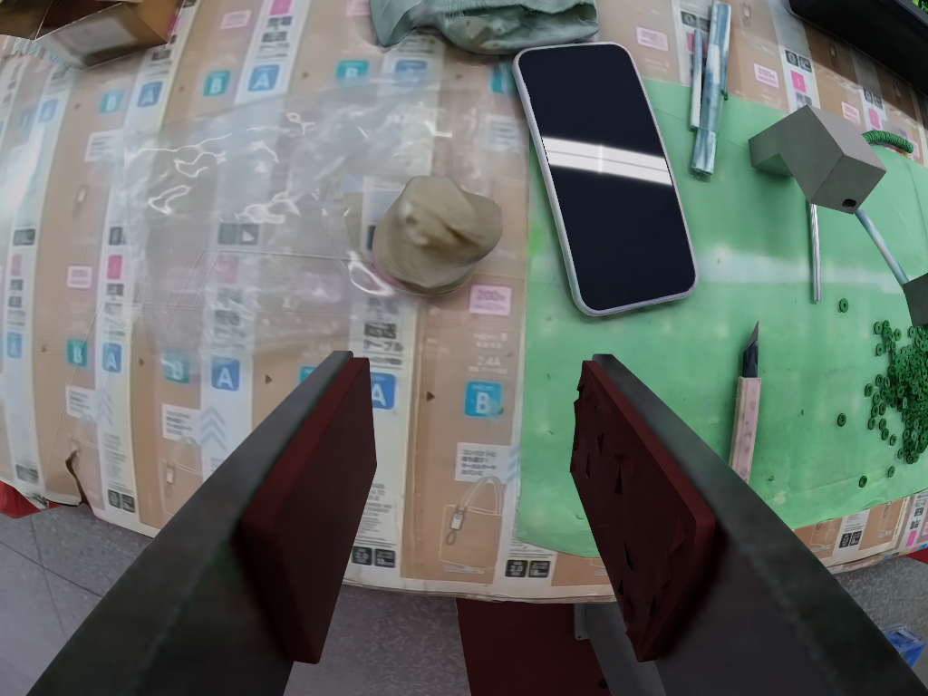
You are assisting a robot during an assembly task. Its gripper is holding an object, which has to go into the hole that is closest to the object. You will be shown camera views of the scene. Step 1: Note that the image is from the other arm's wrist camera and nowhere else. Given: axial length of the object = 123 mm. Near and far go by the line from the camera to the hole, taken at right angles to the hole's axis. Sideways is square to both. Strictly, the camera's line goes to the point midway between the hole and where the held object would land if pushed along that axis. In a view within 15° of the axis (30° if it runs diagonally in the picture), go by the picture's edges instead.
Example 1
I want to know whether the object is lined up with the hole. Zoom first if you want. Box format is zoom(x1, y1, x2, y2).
zoom(810, 180, 910, 280)
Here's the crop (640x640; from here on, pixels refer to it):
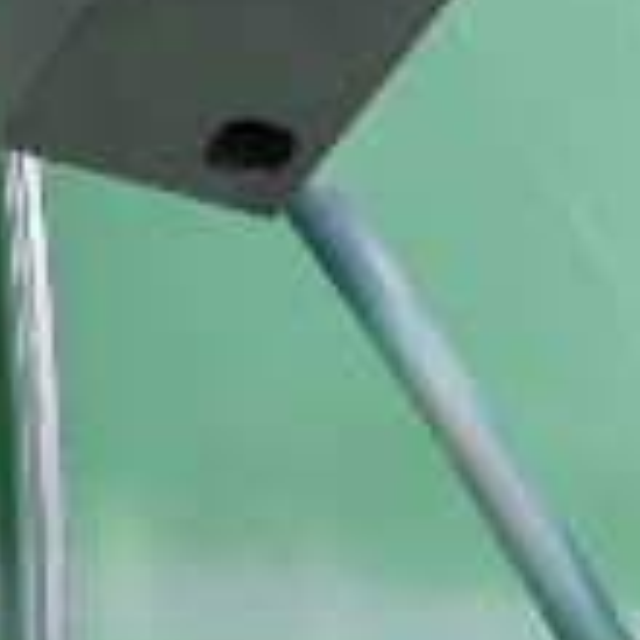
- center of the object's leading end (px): (311, 200)
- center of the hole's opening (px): (250, 149)
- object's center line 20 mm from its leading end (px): (428, 371)
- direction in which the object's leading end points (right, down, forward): [-0.11, -0.86, 0.49]
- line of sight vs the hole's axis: 57°
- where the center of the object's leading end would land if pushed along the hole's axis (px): (282, 149)
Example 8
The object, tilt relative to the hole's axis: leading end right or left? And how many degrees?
6° left
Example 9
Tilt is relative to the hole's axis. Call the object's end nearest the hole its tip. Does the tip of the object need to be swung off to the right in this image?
Yes.
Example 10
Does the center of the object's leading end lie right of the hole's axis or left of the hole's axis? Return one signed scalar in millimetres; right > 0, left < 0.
3
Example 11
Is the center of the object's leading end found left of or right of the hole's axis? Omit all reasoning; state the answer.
right
